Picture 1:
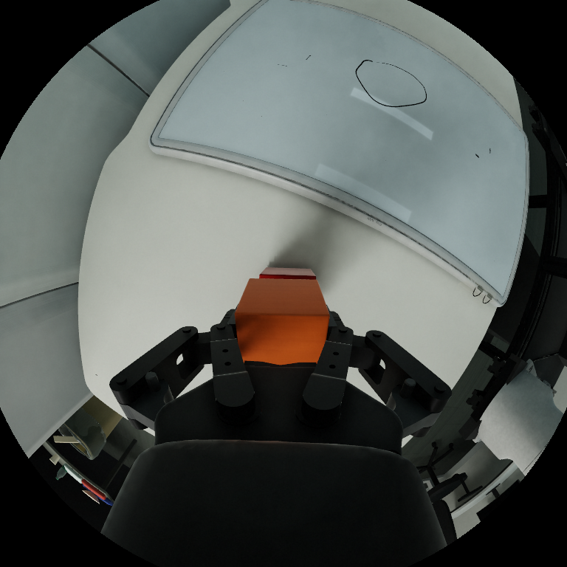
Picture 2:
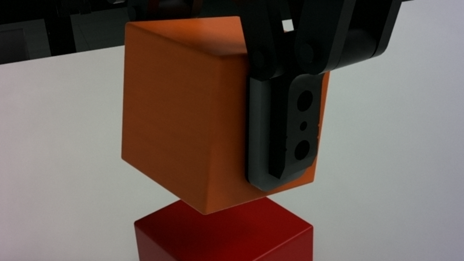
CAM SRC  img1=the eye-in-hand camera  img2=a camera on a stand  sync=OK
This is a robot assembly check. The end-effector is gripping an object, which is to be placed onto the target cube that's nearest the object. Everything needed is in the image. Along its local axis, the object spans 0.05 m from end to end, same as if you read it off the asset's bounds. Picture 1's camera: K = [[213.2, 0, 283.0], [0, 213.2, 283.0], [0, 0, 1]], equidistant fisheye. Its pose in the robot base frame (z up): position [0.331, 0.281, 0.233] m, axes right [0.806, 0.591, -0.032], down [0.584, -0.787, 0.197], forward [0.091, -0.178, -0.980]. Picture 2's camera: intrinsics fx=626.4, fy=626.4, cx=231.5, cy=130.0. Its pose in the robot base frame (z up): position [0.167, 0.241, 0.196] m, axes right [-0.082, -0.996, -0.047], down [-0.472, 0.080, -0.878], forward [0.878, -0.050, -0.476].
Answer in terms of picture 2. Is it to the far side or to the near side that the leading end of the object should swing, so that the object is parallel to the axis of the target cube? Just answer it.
far side
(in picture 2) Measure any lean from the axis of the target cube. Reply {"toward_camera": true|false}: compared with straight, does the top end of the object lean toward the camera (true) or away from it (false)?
{"toward_camera": false}
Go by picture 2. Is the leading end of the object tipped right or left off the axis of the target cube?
left
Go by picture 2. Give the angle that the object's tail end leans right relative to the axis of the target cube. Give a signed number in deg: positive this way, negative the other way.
8
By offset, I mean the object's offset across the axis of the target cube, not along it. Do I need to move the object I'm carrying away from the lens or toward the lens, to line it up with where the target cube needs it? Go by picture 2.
I need to move it away from the lens.
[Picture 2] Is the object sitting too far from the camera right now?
No
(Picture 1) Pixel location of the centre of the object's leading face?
(282, 308)
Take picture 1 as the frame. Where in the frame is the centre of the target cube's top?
(286, 302)
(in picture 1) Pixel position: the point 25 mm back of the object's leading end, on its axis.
(282, 326)
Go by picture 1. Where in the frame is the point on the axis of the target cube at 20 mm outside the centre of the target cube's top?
(286, 309)
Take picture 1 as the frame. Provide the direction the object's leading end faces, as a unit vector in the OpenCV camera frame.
[0.01, -0.39, 0.92]
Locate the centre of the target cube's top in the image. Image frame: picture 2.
(222, 222)
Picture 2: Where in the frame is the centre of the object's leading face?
(216, 171)
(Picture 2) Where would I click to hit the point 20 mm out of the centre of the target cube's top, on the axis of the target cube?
(219, 179)
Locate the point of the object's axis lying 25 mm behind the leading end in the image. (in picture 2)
(222, 105)
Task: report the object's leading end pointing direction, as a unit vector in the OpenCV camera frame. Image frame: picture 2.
[-0.09, 0.94, 0.34]
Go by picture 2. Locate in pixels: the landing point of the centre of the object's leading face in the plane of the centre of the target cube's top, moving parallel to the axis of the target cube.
(220, 229)
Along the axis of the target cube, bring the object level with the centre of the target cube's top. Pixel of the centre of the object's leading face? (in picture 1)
(283, 299)
